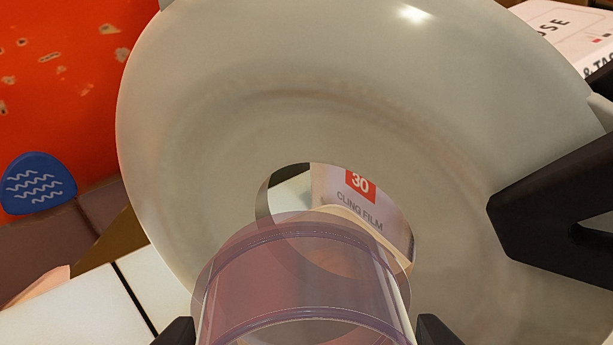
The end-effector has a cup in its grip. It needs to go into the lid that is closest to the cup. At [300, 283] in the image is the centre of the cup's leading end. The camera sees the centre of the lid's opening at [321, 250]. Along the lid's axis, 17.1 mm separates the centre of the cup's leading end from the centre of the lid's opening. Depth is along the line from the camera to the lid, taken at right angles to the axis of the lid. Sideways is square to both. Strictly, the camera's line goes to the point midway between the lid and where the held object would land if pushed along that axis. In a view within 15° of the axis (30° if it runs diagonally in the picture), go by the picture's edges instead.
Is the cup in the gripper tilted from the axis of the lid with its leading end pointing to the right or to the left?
left
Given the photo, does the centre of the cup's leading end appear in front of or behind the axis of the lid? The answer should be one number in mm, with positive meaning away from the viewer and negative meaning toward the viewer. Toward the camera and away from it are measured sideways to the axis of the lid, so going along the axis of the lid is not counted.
-5.9
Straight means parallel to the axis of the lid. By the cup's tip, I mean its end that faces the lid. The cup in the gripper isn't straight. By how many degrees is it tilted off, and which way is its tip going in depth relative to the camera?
15°, tip away from the camera
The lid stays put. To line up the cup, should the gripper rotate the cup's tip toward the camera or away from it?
Rotate the tip 15° toward the camera.
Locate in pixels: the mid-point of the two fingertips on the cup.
[305, 338]
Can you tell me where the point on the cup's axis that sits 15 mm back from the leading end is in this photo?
[303, 336]
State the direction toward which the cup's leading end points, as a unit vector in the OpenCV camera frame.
[-0.06, -0.53, 0.85]
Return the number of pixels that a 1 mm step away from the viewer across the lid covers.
2.7
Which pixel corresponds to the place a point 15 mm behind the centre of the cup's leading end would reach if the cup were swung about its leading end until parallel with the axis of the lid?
[269, 335]
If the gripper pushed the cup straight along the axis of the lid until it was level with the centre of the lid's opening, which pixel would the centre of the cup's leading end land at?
[328, 235]
